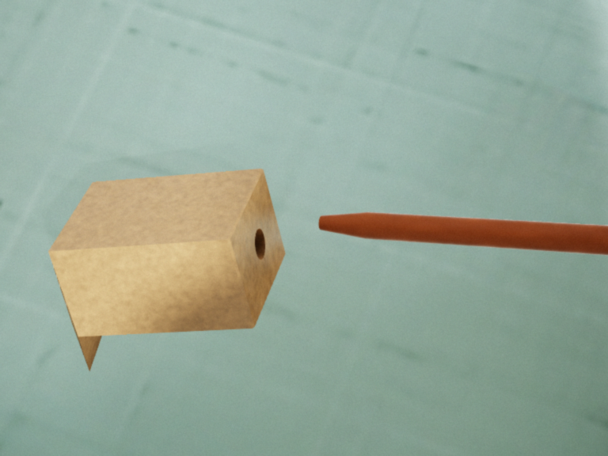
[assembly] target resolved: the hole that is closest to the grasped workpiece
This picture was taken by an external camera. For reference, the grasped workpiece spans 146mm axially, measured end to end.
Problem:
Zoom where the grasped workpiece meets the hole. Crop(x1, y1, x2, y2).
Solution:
crop(230, 80, 470, 320)
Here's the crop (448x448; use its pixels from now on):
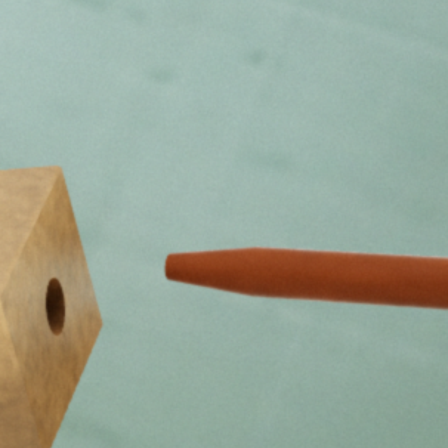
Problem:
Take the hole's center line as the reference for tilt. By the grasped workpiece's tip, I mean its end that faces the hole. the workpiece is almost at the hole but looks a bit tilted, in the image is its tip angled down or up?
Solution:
its tip is angled up.
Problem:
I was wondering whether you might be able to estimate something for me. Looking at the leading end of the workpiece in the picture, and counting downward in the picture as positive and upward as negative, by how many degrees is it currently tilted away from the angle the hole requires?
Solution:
-6°
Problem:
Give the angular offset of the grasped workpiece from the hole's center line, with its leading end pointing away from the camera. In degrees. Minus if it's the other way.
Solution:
+5
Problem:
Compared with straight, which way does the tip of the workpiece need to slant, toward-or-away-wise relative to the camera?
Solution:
Toward the camera
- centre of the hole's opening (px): (55, 306)
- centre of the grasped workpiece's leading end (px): (169, 266)
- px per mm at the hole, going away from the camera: 2.5
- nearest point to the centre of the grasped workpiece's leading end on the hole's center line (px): (172, 299)
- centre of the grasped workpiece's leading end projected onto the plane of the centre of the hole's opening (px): (52, 274)
